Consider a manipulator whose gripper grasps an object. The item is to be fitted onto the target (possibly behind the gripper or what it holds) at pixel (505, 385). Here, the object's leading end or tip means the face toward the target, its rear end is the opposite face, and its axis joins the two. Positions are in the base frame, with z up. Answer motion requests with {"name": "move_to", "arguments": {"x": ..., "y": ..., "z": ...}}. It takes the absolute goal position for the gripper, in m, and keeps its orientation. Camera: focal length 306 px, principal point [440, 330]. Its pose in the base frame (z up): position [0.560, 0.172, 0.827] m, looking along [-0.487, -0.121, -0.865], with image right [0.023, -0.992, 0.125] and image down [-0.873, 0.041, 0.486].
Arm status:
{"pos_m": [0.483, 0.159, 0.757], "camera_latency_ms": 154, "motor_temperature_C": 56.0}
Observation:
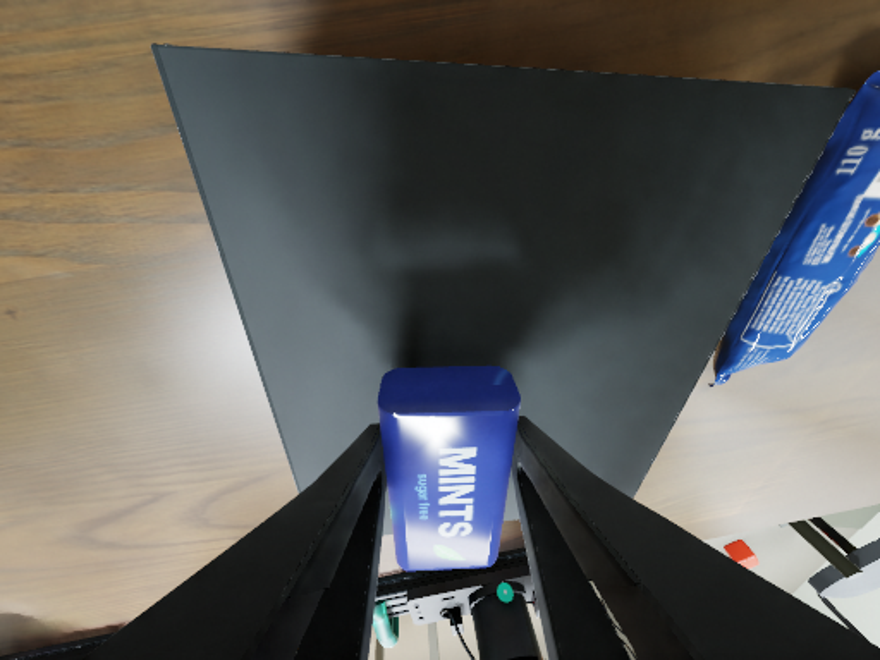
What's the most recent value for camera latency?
154 ms
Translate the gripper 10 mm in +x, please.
{"name": "move_to", "arguments": {"x": 0.493, "y": 0.159, "z": 0.757}}
